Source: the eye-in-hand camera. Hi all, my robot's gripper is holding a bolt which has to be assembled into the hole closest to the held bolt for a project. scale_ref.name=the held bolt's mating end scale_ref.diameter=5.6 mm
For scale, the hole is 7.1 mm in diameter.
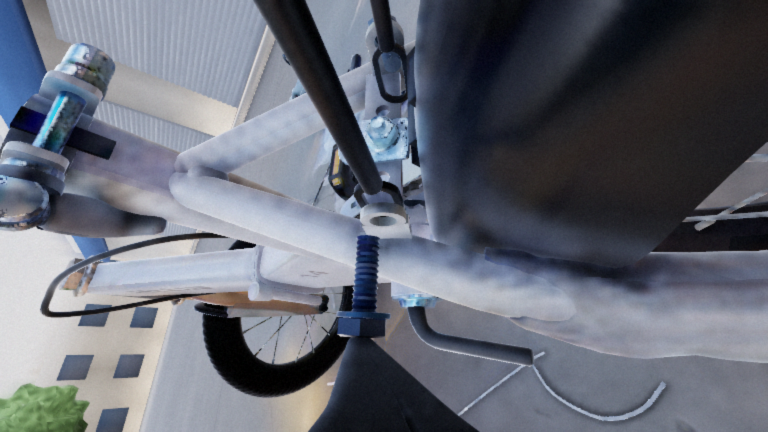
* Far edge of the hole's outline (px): (382, 226)
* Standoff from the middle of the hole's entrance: 6.3 mm
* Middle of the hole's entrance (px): (383, 221)

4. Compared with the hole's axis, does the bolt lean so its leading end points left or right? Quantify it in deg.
0.9° right
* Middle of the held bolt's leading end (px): (368, 238)
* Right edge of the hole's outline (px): (396, 221)
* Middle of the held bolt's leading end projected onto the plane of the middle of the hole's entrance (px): (369, 214)

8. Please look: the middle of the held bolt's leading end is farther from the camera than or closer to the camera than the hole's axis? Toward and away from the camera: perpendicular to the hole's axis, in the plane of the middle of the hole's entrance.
Closer

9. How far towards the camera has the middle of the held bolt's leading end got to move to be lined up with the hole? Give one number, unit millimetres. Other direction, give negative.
-4.4
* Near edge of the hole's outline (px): (383, 215)
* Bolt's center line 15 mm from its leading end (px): (364, 302)

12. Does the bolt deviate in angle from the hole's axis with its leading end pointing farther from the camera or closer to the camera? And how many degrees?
4.7° closer

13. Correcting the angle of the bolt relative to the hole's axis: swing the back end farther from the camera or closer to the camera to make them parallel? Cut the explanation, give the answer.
Closer
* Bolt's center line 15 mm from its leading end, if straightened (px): (365, 302)
